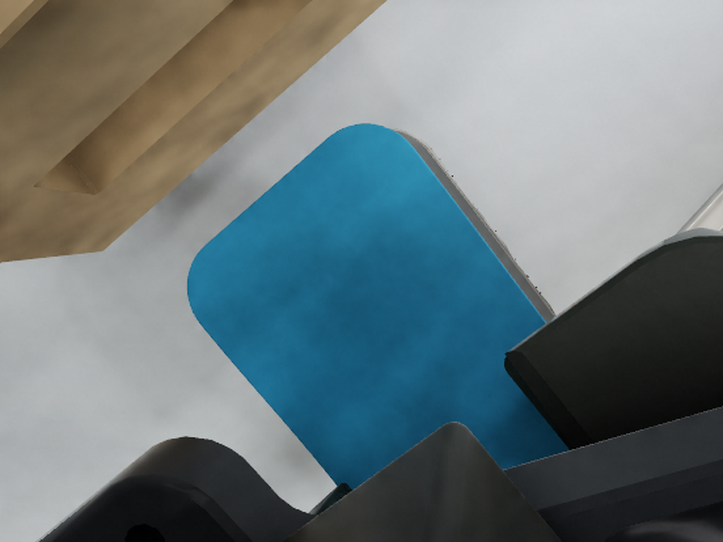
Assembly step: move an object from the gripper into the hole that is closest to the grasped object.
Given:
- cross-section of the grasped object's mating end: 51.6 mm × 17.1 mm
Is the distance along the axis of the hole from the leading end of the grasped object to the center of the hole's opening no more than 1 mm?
no
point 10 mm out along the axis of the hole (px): (213, 138)
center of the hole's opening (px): (176, 91)
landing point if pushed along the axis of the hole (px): (201, 93)
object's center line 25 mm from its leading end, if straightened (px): (364, 299)
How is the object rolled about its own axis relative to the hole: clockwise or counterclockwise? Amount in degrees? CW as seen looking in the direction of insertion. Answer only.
1 degree counterclockwise
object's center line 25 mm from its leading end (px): (364, 298)
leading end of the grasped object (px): (278, 190)
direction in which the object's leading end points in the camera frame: [-0.62, -0.78, -0.03]
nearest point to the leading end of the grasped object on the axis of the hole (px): (258, 194)
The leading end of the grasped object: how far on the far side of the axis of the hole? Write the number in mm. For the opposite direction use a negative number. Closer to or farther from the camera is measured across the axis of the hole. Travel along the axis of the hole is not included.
7.4
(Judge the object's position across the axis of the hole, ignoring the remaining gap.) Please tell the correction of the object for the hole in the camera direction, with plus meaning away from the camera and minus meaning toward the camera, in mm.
-7.4 mm
